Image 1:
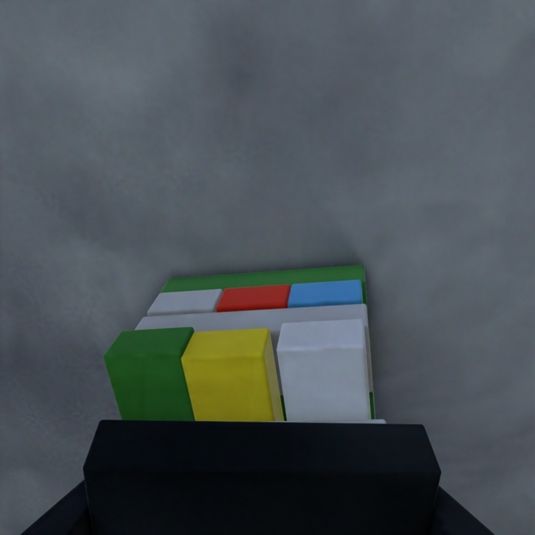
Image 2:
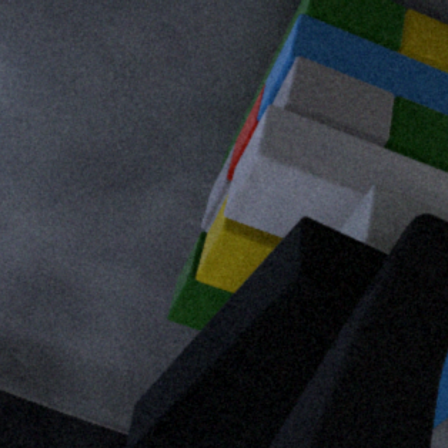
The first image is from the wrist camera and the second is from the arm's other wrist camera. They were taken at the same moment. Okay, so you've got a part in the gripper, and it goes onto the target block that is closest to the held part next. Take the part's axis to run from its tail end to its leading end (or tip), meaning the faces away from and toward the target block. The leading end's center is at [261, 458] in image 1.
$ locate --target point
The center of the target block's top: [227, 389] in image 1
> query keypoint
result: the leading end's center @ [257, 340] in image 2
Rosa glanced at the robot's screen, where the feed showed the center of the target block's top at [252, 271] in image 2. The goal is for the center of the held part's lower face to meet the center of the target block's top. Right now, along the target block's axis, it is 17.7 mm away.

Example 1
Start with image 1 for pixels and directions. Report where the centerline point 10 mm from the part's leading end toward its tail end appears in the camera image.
[262, 509]
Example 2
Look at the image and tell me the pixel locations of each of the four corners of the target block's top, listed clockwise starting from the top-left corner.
[178, 356], [264, 352], [275, 421], [193, 423]
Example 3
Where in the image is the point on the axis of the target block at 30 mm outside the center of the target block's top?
[188, 513]
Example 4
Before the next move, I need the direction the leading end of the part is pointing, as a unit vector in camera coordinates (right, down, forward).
[-0.02, -0.45, 0.89]
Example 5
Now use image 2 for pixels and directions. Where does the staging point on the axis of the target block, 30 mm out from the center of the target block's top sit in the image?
[215, 437]
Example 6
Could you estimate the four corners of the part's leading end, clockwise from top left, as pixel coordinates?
[303, 212], [411, 262], [223, 435], [133, 403]
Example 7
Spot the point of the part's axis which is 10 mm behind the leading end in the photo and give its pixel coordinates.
[252, 398]
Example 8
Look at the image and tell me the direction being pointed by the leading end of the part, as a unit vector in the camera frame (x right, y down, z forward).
[0.05, -0.75, 0.66]
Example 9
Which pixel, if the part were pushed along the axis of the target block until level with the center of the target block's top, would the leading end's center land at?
[277, 244]
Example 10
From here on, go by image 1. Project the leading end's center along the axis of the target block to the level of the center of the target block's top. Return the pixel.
[274, 392]
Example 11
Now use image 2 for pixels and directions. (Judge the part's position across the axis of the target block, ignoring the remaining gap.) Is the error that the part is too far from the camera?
No
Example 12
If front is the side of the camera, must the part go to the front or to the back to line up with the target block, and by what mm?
To the back, 8.6 mm.
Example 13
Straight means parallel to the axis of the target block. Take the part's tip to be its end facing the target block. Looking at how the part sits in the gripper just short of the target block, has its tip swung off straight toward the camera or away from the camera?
Its tip has swung 7.0° away from the camera.
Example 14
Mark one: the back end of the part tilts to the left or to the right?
right
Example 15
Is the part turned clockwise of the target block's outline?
Yes.
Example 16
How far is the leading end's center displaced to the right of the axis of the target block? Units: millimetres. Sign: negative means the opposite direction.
3.0
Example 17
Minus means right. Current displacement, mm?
-3.0 mm
